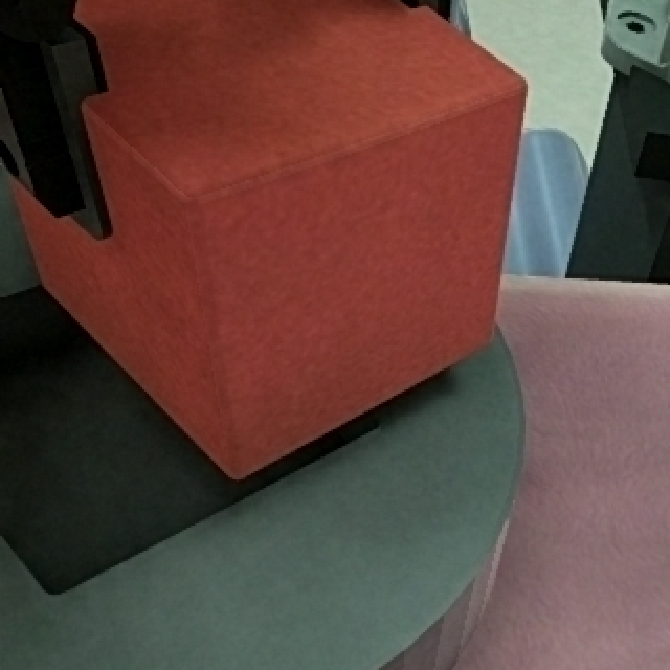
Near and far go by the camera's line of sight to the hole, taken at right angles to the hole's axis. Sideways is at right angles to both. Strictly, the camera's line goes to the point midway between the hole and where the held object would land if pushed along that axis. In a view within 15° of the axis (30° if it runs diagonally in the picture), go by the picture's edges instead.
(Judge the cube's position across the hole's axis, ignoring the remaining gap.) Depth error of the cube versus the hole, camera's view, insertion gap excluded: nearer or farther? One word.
farther

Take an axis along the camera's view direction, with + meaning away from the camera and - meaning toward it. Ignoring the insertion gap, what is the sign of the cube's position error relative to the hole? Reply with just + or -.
+

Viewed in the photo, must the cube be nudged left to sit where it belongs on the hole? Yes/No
Yes

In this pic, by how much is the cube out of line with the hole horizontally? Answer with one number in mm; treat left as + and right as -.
-31.3 mm

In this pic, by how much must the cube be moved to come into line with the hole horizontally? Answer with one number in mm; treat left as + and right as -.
+31.3 mm
